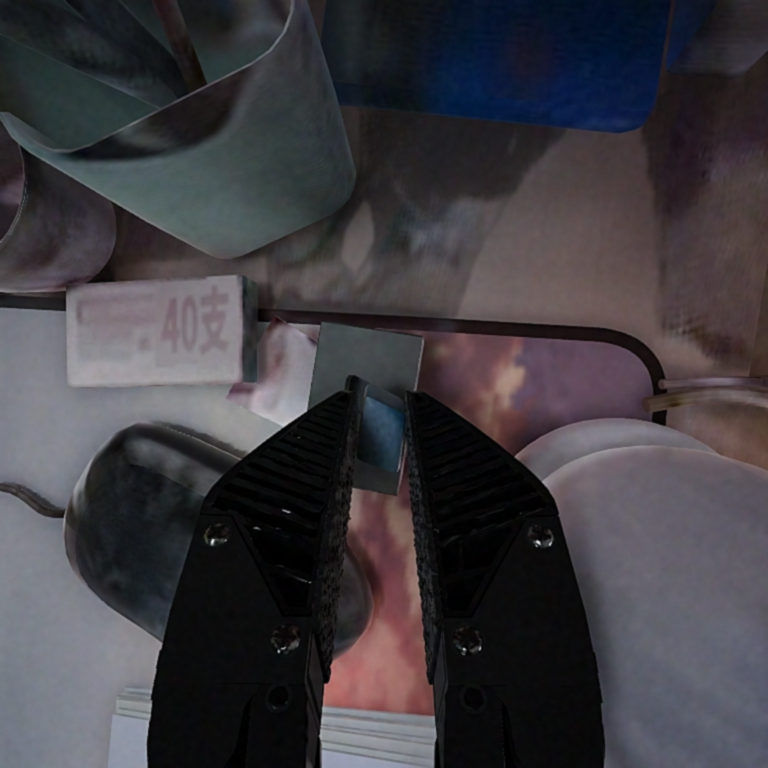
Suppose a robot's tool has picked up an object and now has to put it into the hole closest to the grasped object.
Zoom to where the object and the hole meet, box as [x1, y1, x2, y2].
[290, 290, 470, 470]
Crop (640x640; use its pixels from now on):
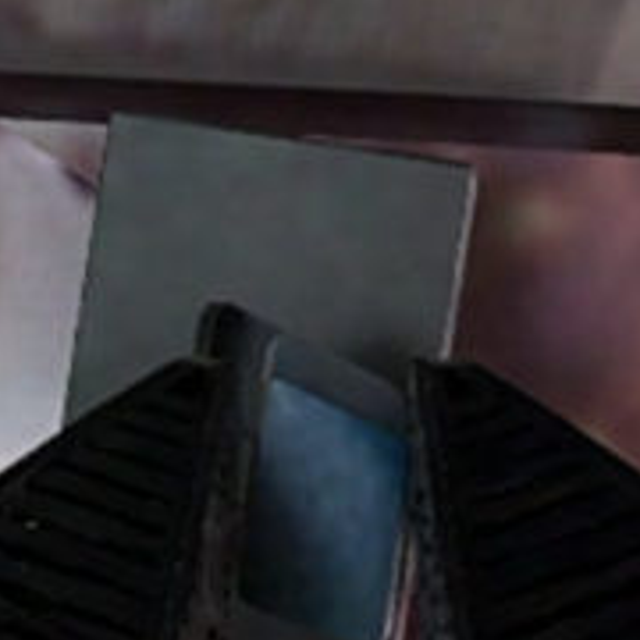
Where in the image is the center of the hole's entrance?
(268, 447)
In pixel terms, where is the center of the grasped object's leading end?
(329, 457)
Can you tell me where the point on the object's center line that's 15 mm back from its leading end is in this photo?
(326, 516)
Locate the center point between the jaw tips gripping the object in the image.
(325, 389)
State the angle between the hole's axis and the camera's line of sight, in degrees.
8°
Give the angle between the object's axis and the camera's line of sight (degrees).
17°
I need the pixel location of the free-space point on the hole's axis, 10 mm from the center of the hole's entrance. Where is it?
(253, 455)
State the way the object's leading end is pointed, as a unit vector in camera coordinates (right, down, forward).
[0.01, -0.23, 0.97]
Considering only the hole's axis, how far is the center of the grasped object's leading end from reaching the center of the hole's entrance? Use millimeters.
Hard to tell when looking along the axis: probably 7 to 24 mm. A look from the side would settle it.
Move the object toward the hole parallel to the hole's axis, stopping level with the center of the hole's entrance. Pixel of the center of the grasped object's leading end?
(344, 444)
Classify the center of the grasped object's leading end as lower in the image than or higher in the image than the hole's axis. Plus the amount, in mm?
higher, 0.3 mm
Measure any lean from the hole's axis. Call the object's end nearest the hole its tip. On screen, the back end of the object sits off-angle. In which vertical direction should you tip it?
Up
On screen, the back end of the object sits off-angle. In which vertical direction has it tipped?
Down
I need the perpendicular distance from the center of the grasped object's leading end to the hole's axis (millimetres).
7.1 mm
